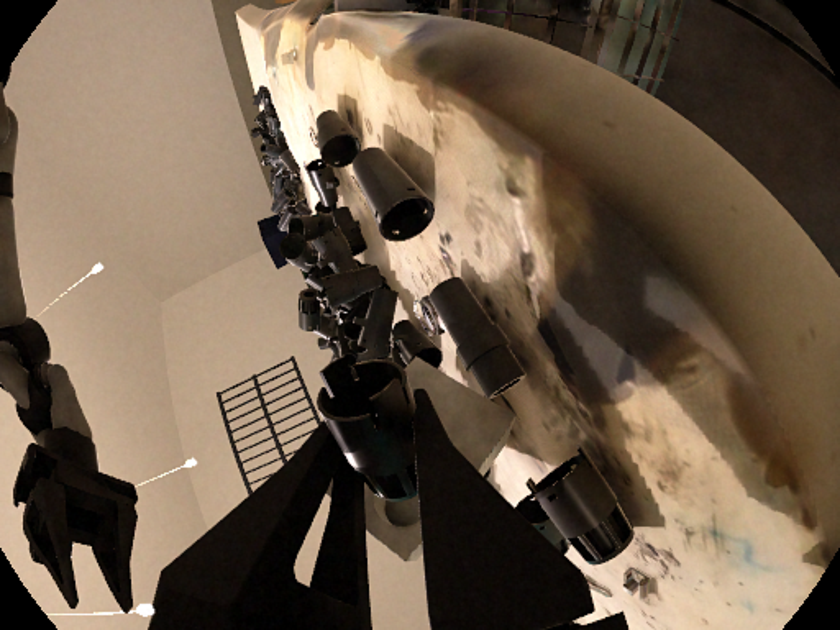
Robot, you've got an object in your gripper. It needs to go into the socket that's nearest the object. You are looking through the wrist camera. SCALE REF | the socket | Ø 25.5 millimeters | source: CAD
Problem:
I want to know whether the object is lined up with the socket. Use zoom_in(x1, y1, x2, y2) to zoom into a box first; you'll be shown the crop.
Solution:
zoom_in(300, 300, 560, 560)
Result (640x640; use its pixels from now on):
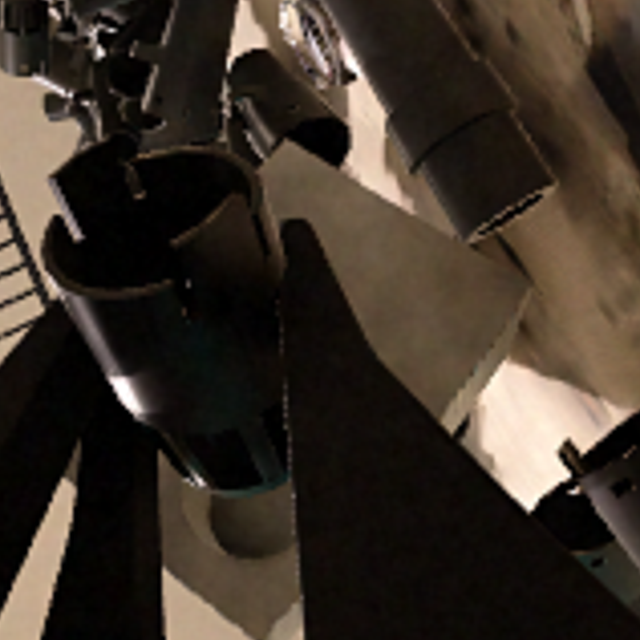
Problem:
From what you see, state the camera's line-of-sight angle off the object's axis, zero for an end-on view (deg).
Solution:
39.4
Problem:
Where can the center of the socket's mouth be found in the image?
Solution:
[250, 492]
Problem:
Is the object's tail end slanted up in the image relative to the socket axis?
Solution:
Yes
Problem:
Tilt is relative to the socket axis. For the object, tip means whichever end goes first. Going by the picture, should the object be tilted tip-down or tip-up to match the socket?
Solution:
tip-up
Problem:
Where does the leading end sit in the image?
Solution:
[247, 431]
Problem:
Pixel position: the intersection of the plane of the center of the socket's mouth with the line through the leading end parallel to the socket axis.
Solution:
[282, 486]
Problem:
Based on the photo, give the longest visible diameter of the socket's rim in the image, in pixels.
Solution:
140
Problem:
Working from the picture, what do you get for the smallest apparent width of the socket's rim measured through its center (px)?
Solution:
132
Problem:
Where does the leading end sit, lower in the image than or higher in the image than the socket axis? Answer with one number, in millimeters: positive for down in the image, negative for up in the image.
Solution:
-1.0
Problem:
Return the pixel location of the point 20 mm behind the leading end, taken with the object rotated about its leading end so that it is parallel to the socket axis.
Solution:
[219, 389]
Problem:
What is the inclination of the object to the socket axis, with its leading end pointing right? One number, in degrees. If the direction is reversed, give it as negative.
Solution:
8.1
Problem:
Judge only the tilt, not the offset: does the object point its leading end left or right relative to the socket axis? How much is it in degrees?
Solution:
8.1 degrees right
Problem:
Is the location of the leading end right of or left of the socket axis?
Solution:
Right
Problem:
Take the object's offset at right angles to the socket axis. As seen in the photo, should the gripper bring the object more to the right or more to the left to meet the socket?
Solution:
It should bring it more to the left.
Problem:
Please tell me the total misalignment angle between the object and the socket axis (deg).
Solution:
23.1
